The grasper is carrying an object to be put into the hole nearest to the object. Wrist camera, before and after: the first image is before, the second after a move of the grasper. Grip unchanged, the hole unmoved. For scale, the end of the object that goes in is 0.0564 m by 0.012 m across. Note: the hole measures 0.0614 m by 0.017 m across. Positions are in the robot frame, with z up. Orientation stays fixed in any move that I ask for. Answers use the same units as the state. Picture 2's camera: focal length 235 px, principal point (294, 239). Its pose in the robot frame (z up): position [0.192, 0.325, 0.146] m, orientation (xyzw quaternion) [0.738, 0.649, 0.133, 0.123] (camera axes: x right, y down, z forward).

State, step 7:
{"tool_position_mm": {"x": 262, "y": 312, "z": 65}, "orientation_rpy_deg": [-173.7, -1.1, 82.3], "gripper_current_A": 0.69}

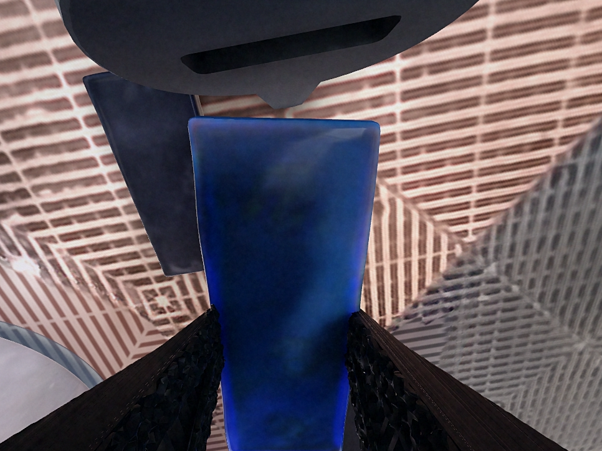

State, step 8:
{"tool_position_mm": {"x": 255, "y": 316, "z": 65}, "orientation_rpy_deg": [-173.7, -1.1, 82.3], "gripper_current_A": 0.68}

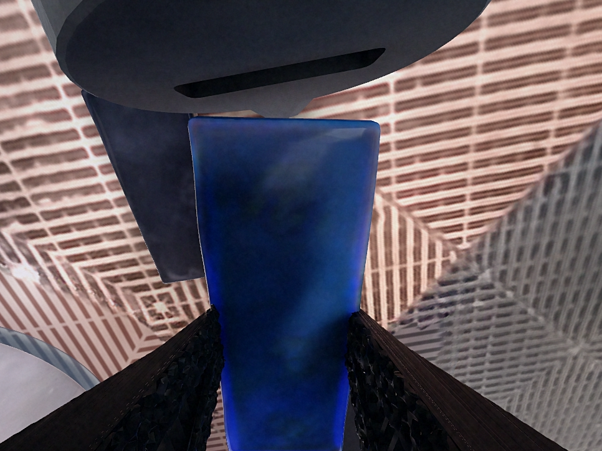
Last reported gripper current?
0.68 A
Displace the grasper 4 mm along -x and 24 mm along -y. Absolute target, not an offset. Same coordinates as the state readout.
{"x": 251, "y": 292, "z": 65}
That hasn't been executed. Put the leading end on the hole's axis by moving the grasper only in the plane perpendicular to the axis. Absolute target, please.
{"x": 255, "y": 316, "z": 57}
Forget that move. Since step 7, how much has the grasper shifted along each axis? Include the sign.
{"x": -7, "y": 4, "z": 0}
